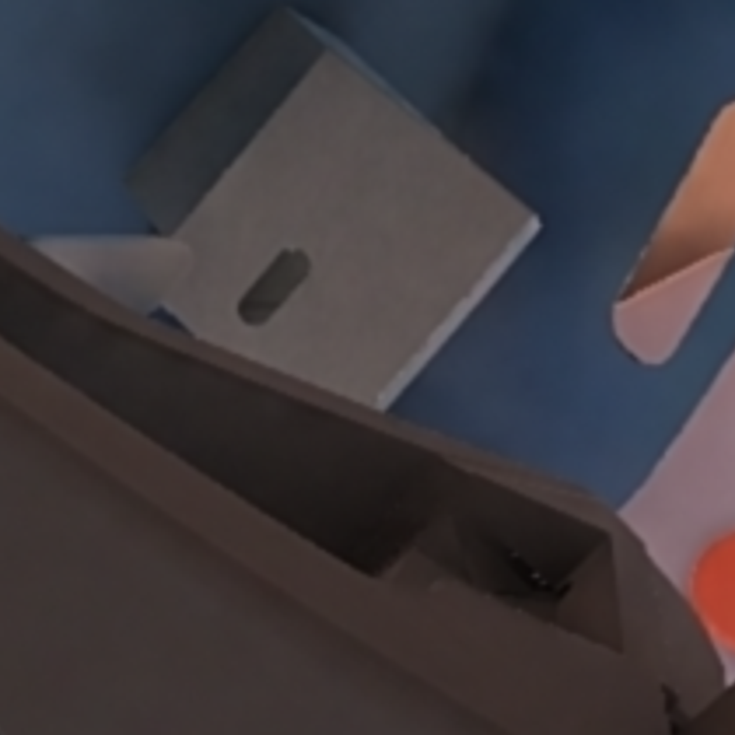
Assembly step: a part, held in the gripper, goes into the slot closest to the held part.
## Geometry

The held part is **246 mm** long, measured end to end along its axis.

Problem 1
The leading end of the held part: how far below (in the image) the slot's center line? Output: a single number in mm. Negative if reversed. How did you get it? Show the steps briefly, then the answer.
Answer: Leading end at (170, 280), slot at (273, 286)
Gap along the axis ≈ 33.9 mm
Pushed straight in, it lands at (227, 283)
Its miss has a component of 4.2 px toward the top of the picture
Scale that way ≈ 5.68 px/mm
Offset = 4.2 / 5.68 = 0.7 mm
Final answer: -0.7
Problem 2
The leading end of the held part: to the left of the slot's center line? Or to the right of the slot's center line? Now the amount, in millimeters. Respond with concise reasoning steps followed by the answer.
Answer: Leading end at (170, 280), slot at (273, 286)
Gap along the axis ≈ 33.9 mm
Pushed straight in, it lands at (227, 283)
Its miss has a component of 46.0 px to the left
Scale that way ≈ 5.55 px/mm
Offset = 46.0 / 5.55 = 8.3 mm
Final answer: left, 8.3 mm
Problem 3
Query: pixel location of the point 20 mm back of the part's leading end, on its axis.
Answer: (124, 279)
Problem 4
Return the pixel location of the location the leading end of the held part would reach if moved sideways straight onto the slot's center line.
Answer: (223, 285)
